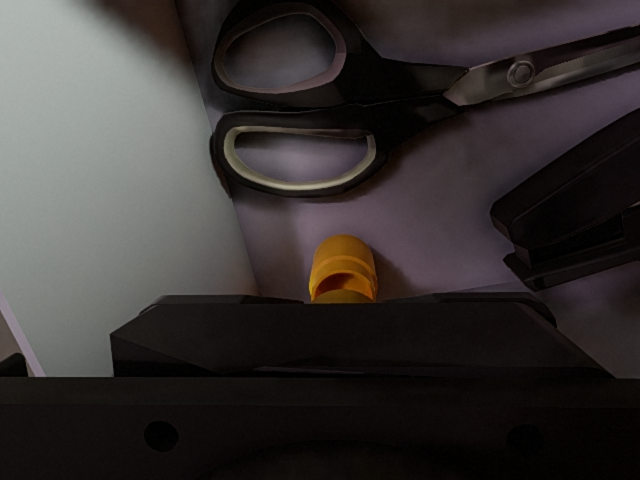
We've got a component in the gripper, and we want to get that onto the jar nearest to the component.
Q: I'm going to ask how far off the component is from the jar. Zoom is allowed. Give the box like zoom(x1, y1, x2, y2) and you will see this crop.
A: zoom(260, 240, 420, 400)
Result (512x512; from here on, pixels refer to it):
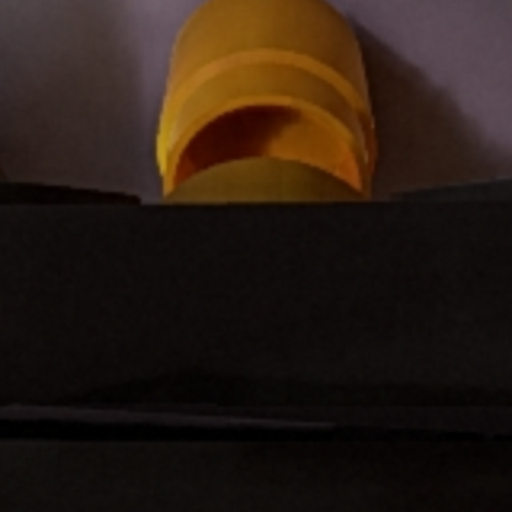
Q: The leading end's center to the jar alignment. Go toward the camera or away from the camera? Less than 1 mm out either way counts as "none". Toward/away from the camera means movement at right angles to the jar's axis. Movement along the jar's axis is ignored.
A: none
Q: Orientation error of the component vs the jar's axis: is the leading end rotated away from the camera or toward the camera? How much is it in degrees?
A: 2° away
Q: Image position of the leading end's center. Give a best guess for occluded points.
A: (265, 282)
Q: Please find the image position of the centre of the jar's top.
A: (266, 189)
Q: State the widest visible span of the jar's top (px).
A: 207
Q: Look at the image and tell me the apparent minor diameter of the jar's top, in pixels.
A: 183
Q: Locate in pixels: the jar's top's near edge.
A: (266, 93)
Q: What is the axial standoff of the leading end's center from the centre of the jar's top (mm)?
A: 20
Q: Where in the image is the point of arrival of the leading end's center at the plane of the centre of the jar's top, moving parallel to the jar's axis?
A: (265, 191)
